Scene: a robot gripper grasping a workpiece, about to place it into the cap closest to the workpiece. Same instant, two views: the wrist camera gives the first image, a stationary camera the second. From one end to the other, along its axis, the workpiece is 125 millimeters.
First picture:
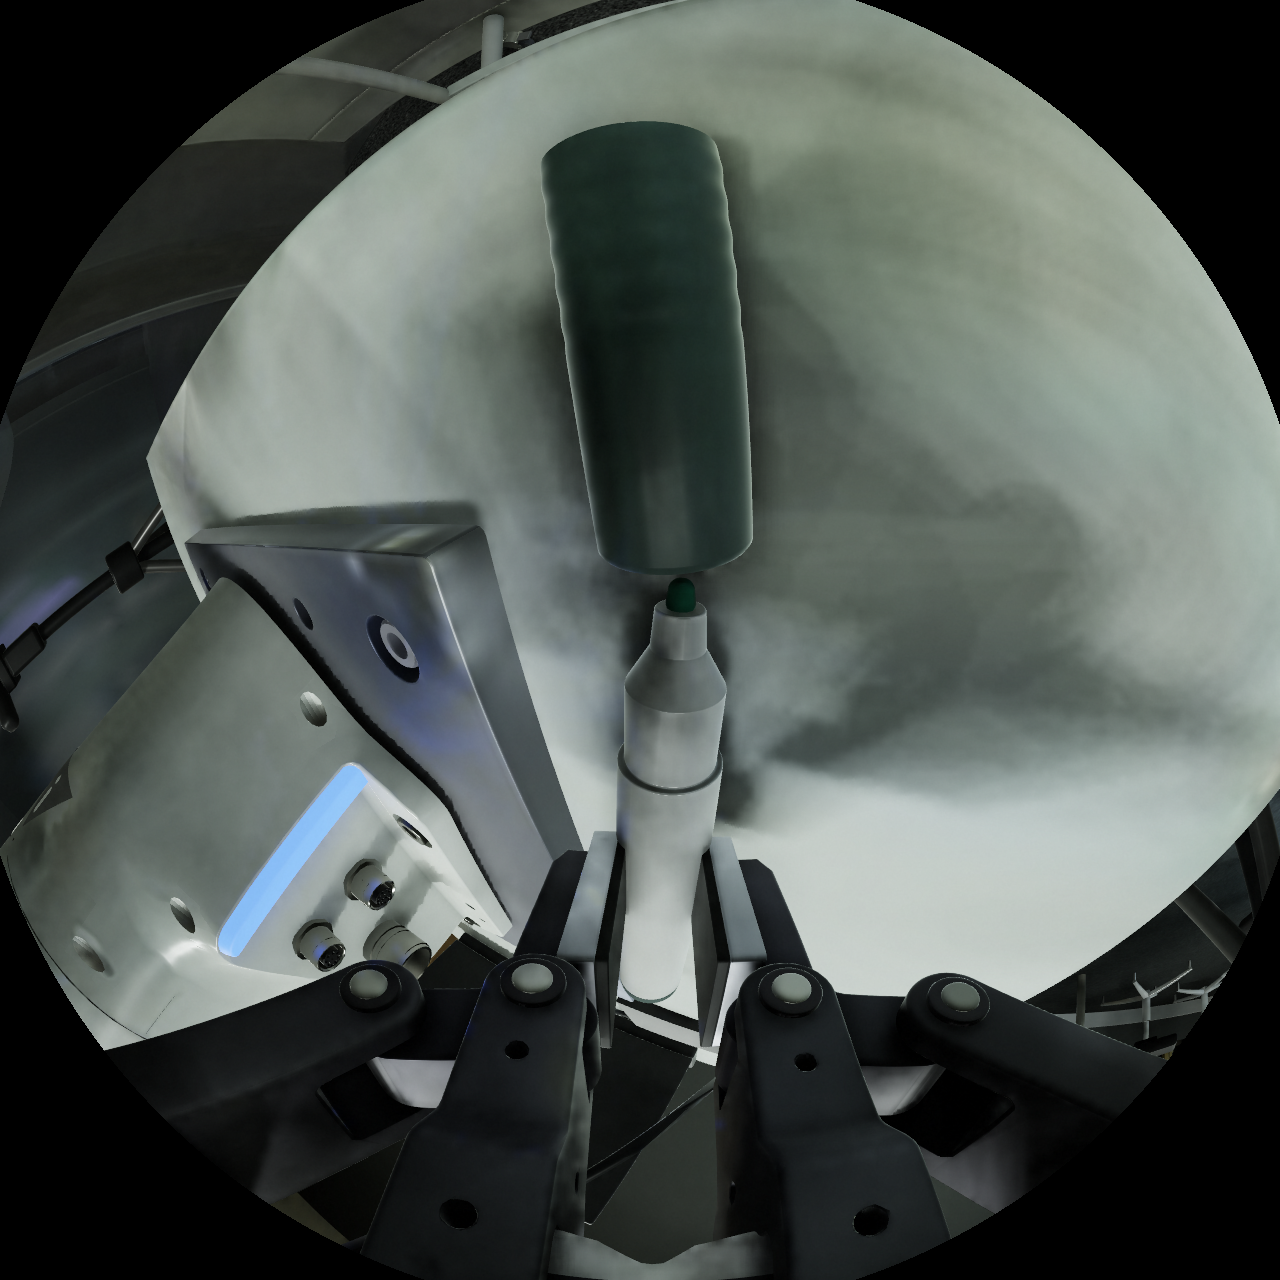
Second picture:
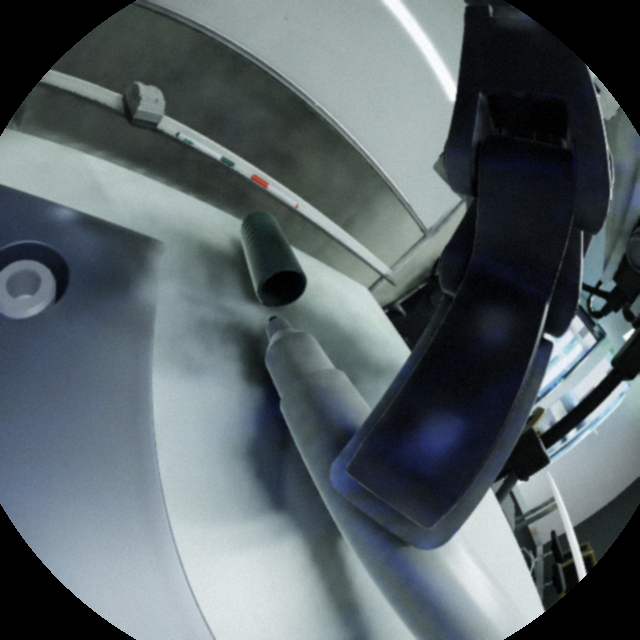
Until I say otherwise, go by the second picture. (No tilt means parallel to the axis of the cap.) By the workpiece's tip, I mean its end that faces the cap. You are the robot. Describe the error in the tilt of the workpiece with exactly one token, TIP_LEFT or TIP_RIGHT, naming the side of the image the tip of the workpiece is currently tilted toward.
TIP_LEFT
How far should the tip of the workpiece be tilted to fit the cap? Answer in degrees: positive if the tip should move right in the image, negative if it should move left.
+6°
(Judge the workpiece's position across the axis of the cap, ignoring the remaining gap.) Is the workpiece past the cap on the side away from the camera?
Yes
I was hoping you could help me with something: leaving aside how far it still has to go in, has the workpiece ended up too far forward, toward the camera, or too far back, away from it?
back
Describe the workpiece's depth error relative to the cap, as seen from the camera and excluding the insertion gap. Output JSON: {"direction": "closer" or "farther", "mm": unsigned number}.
{"direction": "farther", "mm": 2}
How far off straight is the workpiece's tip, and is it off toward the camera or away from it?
10°, away from the camera
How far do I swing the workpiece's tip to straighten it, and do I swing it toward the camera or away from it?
10°, toward the camera
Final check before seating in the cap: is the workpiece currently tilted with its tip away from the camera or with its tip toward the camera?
It is tilted with its tip 10° away from the camera.
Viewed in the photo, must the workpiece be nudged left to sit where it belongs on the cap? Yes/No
No
